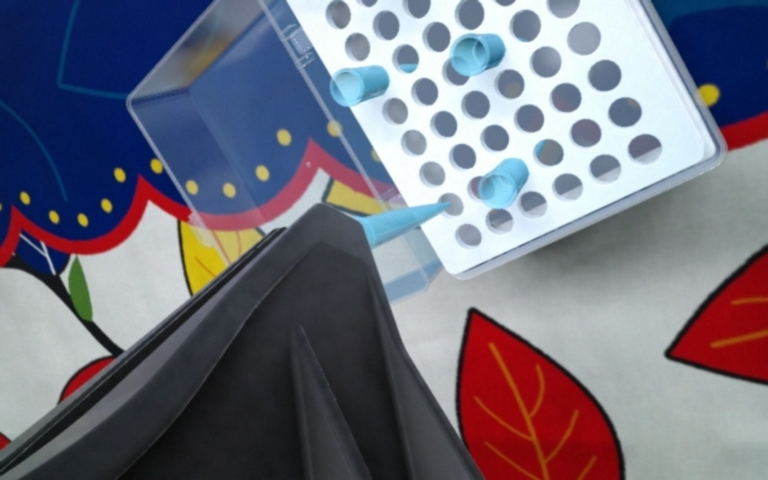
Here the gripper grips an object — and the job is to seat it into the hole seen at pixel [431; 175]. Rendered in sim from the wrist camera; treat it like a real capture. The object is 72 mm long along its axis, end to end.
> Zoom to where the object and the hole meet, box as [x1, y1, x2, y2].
[370, 120, 510, 260]
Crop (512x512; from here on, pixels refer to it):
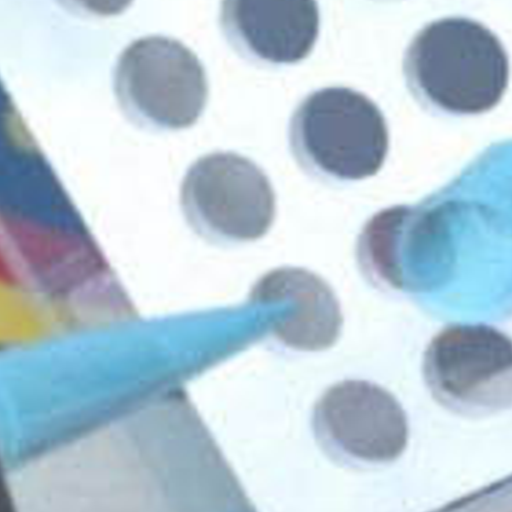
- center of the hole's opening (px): (226, 203)
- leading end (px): (287, 309)
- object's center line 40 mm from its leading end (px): (50, 393)
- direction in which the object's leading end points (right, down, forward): [0.45, -0.18, 0.87]
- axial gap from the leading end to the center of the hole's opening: 6.3 mm
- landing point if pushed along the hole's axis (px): (310, 288)
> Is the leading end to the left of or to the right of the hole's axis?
right
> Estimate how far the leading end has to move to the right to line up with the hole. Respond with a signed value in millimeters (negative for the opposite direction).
-7.2
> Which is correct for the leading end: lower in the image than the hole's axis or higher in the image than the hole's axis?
lower
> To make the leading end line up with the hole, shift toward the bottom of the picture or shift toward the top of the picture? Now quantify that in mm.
up, 6.1 mm
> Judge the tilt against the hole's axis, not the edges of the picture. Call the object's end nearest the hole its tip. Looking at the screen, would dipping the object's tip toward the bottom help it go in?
No
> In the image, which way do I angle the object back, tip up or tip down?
Tip up
